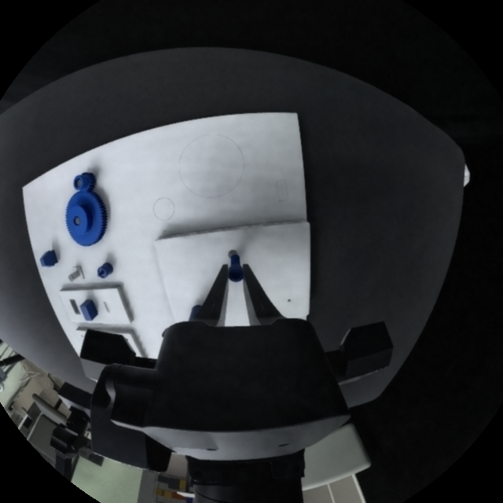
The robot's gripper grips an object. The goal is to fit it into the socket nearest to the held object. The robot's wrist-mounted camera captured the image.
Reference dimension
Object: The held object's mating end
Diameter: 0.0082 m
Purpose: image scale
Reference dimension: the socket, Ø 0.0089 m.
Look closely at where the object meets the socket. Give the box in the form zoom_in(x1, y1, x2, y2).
zoom_in(180, 210, 280, 310)
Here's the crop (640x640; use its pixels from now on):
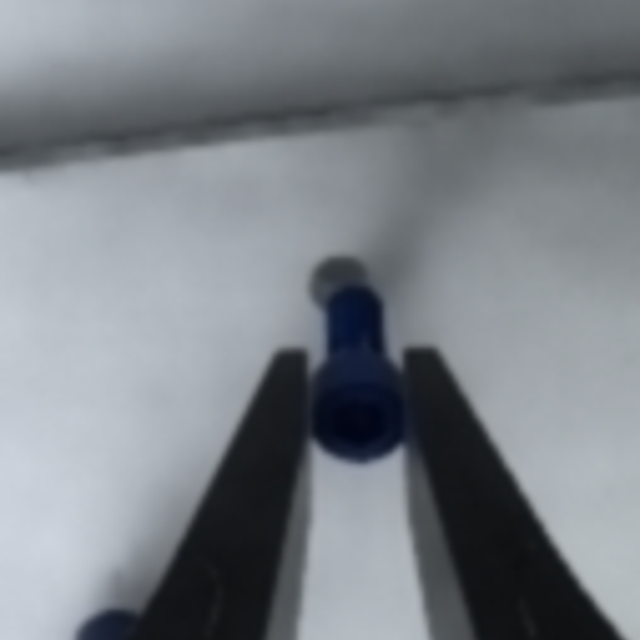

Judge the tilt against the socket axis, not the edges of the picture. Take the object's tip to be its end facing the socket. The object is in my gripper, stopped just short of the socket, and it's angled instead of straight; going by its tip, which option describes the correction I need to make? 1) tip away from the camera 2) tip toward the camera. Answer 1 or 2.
1

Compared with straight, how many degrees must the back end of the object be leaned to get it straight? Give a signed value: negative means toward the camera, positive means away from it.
-12.4°

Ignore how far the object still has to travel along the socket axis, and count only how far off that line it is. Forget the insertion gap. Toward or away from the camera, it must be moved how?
Toward the camera

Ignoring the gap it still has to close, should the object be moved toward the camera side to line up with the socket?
Yes
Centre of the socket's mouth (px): [341, 286]
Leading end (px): [353, 307]
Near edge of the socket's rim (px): [340, 256]
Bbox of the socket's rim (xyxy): [309, 256, 372, 315]
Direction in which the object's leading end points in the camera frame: [-0.09, -0.48, 0.87]
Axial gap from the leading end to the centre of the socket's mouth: 2.0 mm
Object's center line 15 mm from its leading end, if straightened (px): [354, 342]
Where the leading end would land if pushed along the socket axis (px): [353, 303]
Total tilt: 12.4 degrees
